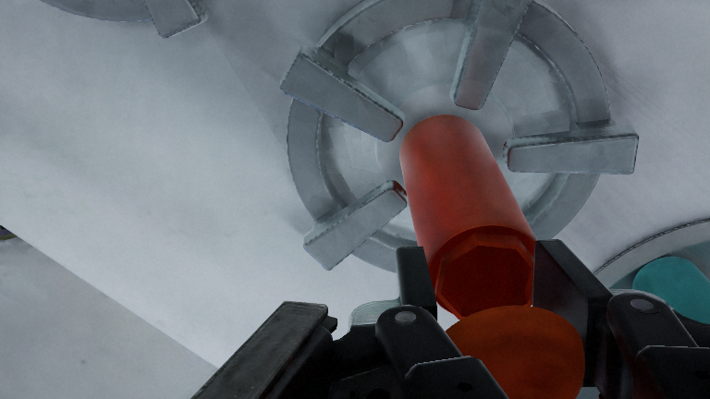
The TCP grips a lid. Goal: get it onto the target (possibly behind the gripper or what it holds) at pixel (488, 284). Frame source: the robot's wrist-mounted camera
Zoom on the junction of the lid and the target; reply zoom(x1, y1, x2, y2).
zoom(350, 109, 640, 399)
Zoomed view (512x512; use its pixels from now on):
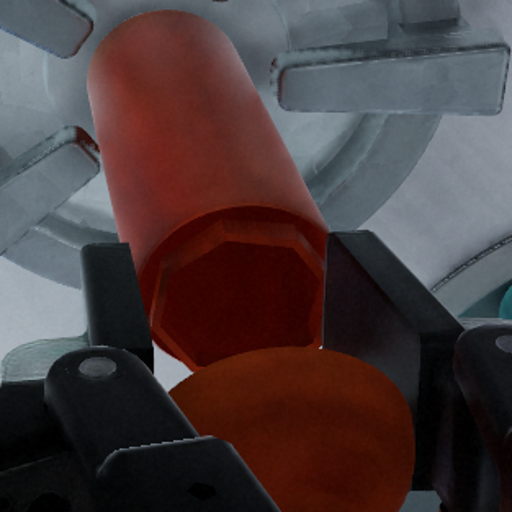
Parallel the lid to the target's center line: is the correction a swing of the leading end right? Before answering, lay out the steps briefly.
Leading end at x=271, y=446
10 mm back along its center line: x=288, y=509
If it were straight, that would be at x=285, y=506
The difference has a component of 2.4 px right
At about 8.49 px/mm, that's 2.4 / 8.49 = 0.3 mm
Its tail end leans asin(0.3 / 10) = 2° that way, so its leading end points left
=> Yes
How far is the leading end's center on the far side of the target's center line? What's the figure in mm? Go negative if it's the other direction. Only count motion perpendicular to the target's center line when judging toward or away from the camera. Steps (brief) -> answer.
Leading end at x=271, y=446, target at x=243, y=309
Gap along the axis ≈ 34.6 mm
Pushed straight on, it lands at x=234, y=287
Its miss has a component of 22.5 px to the near side
Scale that way ≈ 5.12 px/mm
Offset = 22.5 / 5.12 = 4.4 mm
=> -4.4
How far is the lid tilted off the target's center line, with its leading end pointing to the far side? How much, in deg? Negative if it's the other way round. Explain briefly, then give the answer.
If it were straight, the lid would be seen about 45° from end-on
It's seen about 48° from end-on
Its tail end leans 48 - 45 = 3° to the far side, so its leading end points to the near side
=> -3
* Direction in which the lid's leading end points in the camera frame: [0.00, -0.53, 0.85]
